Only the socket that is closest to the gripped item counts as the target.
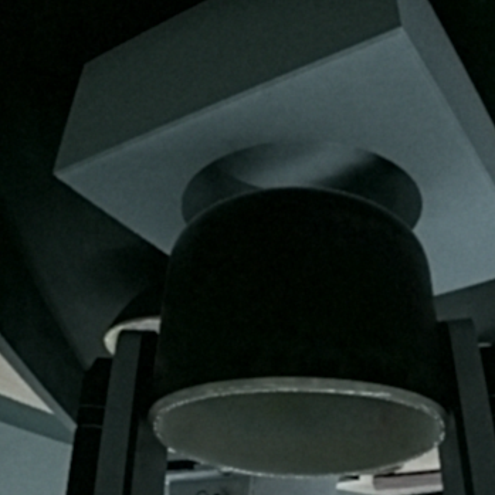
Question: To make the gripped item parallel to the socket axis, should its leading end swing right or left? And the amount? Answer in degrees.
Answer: Left, 1.4°
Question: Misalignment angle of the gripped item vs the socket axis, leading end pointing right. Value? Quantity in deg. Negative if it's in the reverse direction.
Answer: 1.4
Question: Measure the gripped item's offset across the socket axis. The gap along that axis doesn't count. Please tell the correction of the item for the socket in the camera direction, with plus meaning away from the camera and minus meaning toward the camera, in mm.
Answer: +2.9 mm
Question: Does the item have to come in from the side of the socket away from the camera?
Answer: No
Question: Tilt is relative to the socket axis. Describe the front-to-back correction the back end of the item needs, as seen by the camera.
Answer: Leaning away from the camera
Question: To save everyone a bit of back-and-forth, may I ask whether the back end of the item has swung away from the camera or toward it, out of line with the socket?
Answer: Toward
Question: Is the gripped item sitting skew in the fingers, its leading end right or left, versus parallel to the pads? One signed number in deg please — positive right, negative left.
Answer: 1.4
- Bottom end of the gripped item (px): [299, 255]
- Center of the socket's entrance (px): [302, 216]
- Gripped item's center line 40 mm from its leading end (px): [297, 423]
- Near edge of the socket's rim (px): [301, 140]
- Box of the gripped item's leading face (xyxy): [185, 180, 412, 310]
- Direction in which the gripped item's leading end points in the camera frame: [-0.01, -0.67, 0.74]
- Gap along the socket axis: 12.2 mm
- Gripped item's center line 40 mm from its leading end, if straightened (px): [302, 429]
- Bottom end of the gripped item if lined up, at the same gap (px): [302, 261]
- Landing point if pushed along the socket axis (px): [298, 209]
